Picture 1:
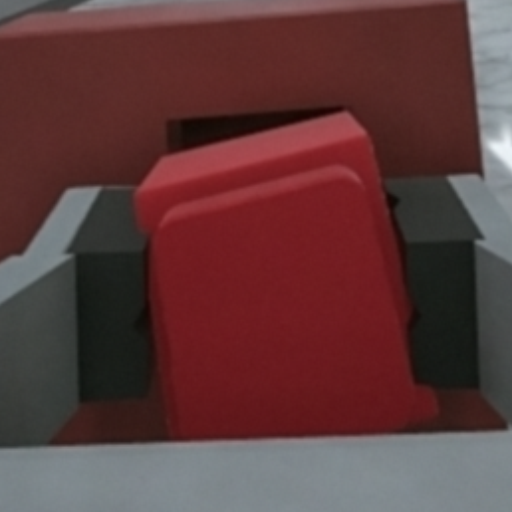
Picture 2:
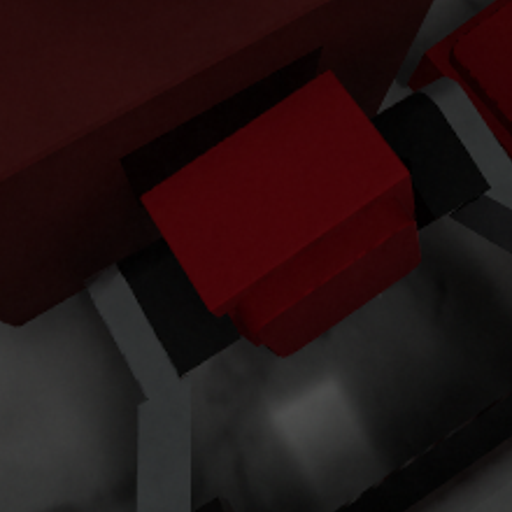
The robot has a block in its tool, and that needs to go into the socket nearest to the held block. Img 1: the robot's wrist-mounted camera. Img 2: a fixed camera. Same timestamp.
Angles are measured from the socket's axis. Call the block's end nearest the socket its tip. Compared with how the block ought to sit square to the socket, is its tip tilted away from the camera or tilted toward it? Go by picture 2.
Away from the camera

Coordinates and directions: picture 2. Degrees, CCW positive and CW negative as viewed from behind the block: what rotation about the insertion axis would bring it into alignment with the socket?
-8°

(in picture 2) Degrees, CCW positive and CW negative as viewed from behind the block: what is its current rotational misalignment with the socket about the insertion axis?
8°

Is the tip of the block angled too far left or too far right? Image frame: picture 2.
Too far left

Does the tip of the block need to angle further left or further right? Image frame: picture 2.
Further right

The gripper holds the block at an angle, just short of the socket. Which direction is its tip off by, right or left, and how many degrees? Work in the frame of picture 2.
Left, 3 degrees

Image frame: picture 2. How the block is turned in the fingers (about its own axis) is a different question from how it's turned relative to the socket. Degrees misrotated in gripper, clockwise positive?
-11°

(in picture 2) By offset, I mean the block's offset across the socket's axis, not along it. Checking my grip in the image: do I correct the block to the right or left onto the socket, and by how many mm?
Left, 1 mm

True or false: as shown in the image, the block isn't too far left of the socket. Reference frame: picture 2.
True

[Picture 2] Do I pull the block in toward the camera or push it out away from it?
Pull it in toward the camera, 1 mm.

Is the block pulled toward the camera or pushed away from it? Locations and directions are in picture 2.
pushed

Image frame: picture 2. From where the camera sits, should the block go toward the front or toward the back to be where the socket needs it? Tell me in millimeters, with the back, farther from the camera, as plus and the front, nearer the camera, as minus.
-1 mm
